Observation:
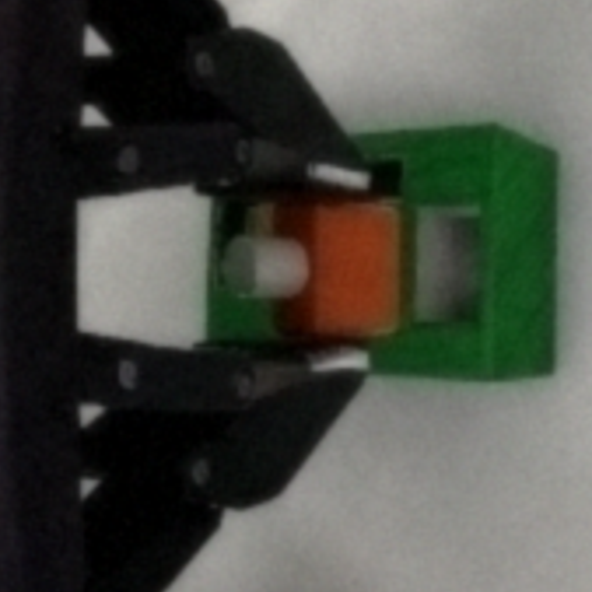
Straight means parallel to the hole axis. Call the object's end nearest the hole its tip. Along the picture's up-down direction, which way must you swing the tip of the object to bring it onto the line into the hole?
Downward
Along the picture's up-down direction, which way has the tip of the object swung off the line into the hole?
Upward
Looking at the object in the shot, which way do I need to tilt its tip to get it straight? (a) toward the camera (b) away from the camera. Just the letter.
b
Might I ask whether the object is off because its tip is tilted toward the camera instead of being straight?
Yes
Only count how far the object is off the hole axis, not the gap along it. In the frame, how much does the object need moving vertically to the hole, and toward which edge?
3.0 mm, toward the top edge
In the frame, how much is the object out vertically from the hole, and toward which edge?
3.0 mm, toward the bottom edge
